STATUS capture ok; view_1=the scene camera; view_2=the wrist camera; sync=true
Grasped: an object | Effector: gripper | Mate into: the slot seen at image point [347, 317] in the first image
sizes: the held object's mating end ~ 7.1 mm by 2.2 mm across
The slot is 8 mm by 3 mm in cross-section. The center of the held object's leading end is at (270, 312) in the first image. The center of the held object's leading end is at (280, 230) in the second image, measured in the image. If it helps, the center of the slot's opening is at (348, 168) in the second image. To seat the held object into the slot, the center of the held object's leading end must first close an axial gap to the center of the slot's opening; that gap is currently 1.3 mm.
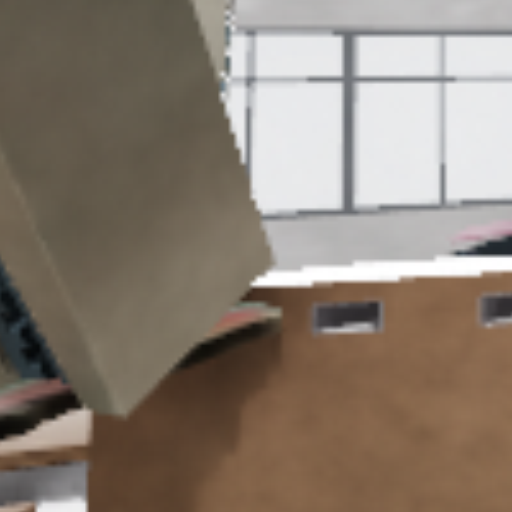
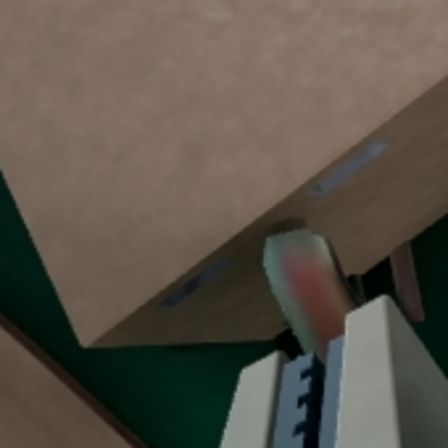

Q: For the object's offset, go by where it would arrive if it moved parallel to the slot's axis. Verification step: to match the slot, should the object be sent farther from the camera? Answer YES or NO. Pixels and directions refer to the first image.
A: NO

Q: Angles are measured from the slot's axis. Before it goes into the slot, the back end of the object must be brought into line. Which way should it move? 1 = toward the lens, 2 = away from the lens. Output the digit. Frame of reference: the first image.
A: 1

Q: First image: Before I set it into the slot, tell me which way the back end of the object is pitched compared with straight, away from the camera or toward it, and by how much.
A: Away from the camera by 3°

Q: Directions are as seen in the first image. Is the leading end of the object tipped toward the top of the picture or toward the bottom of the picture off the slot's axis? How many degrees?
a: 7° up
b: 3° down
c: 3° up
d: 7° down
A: a

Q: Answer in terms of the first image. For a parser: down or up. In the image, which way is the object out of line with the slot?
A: up

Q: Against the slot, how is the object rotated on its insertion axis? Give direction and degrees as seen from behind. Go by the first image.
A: Clockwise 10°
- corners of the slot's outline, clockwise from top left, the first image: (315, 305), (380, 302), (379, 329), (314, 333)
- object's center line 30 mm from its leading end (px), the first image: (38, 398)
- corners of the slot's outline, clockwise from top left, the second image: (308, 191), (372, 143), (388, 145), (325, 192)
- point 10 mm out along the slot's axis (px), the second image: (398, 260)
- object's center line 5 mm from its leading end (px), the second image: (306, 276)
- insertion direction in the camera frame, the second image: [-0.46, -0.80, 0.38]
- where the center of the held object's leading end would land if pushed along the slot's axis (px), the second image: (274, 218)
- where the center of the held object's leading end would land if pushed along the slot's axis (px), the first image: (277, 311)

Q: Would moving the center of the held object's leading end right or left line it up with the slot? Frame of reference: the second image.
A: right

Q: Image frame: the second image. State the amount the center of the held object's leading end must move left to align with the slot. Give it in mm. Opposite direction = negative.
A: -8.3
